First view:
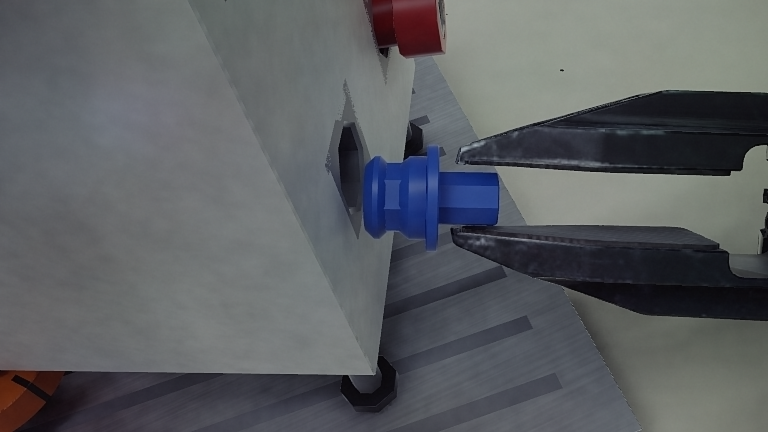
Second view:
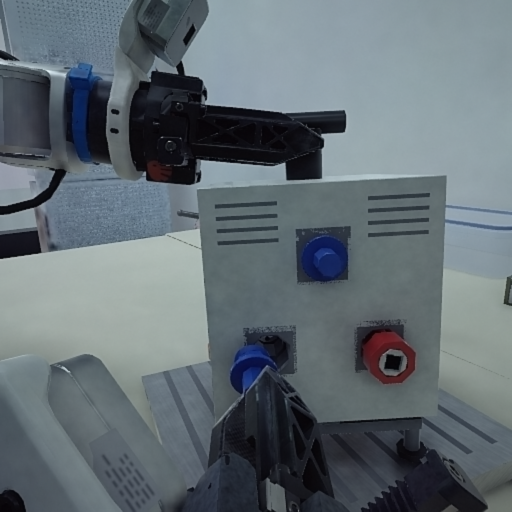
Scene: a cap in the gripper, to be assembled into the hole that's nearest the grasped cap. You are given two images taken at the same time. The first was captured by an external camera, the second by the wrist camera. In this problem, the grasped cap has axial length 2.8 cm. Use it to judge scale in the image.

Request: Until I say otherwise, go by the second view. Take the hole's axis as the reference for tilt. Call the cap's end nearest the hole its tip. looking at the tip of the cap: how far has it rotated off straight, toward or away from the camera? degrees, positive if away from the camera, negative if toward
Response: -10°

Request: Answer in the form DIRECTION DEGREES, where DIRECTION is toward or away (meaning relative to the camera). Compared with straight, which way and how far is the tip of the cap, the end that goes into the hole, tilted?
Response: toward 10

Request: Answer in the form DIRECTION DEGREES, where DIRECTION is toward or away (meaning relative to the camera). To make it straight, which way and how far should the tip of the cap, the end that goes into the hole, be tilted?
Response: away 10

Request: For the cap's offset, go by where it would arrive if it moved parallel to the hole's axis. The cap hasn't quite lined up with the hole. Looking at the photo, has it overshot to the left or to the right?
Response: It has overshot to the left.

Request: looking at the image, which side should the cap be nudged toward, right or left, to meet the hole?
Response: right

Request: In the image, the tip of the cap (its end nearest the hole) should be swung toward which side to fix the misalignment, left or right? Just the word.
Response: right

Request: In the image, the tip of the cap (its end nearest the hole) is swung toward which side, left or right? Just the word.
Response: left

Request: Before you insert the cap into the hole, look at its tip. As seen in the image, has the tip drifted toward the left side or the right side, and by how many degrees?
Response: The left side, 3 degrees
